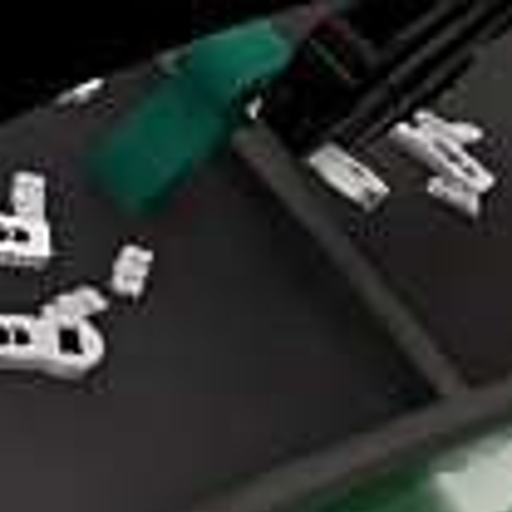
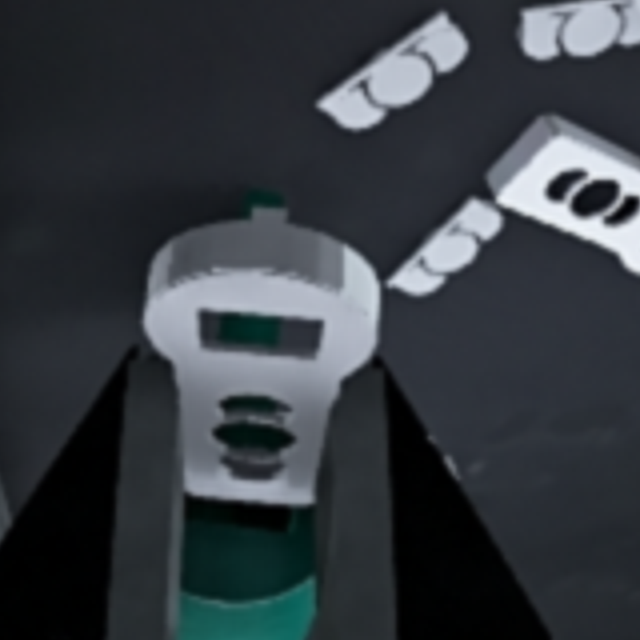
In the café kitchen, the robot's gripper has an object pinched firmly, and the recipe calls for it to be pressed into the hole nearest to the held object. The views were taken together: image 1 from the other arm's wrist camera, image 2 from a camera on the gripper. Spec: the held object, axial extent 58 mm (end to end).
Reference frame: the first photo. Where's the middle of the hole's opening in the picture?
(264, 99)

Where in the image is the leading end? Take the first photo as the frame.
(262, 108)

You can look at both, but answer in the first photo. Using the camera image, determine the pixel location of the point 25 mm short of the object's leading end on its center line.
(310, 147)

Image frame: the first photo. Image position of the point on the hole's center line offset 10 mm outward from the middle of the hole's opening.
(278, 117)

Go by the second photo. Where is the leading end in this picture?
(252, 475)

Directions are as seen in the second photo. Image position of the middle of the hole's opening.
(230, 499)

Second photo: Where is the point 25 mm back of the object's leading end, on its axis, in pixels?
(257, 393)

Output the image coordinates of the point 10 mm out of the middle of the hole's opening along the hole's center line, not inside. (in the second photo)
(237, 460)

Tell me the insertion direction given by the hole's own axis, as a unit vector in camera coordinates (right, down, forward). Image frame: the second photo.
[-0.13, 0.53, 0.84]

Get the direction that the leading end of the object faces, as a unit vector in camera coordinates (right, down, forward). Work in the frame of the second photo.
[-0.04, 0.39, 0.92]

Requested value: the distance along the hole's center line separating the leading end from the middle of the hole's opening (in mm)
4.0

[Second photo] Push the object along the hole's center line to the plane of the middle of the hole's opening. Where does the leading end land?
(249, 490)

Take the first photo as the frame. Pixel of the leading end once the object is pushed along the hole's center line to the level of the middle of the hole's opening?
(256, 101)

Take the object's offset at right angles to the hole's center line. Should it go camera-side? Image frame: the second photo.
Yes.

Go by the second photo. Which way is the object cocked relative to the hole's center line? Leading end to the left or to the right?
right

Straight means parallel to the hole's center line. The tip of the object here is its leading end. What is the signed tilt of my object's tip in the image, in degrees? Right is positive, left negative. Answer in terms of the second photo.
4°

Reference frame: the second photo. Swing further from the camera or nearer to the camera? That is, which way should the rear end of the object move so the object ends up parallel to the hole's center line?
further

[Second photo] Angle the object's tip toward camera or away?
toward

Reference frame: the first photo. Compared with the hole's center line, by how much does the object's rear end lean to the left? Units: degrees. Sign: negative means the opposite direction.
-11

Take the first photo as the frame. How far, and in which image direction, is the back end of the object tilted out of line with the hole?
11° to the right
